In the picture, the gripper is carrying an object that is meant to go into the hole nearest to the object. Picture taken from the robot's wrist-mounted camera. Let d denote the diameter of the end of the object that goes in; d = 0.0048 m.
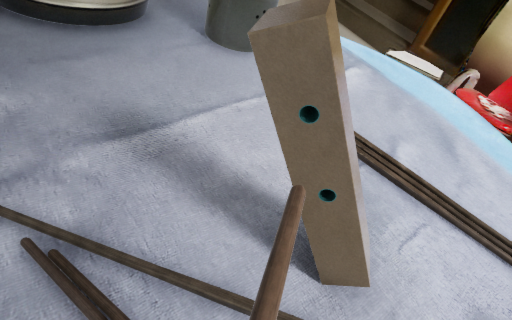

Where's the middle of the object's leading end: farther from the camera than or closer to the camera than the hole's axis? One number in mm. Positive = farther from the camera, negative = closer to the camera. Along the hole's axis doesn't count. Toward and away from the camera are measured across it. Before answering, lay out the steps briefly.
Leading end at x=299, y=189, hole at x=309, y=114
Gap along the axis ≈ 37.4 mm
Pushed straight in, it lands at x=314, y=122
Its miss has a component of 6.7 px farther from the camera
Scale that way ≈ 2.34 px/mm
Offset = 6.7 / 2.34 = 2.9 mm
=> 2.9
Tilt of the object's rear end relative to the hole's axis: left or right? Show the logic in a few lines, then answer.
Leading end at x=299, y=189
30 mm back along its center line: x=275, y=275
If it were straight, that would be at x=278, y=281
The difference has a component of 4.6 px left
At about 4.69 px/mm, that's 4.6 / 4.69 = 1.0 mm
Its rear end leans asin(1.0 / 30) = 2° that way, so its leading end points right
=> Left
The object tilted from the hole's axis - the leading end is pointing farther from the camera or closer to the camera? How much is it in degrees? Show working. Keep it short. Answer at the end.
If it were straight, the object would be seen about 43° from end-on
It's seen about 40° from end-on
Its rear end leans 43 - 40 = 3° closer to the camera, so its leading end points farther from the camera
=> 3 deg farther
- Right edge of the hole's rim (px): x=318, y=116
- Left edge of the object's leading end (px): x=291, y=186
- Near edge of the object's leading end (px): x=300, y=182
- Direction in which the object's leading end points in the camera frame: [0.28, -0.55, 0.79]
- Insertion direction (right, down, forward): [0.25, -0.60, 0.76]
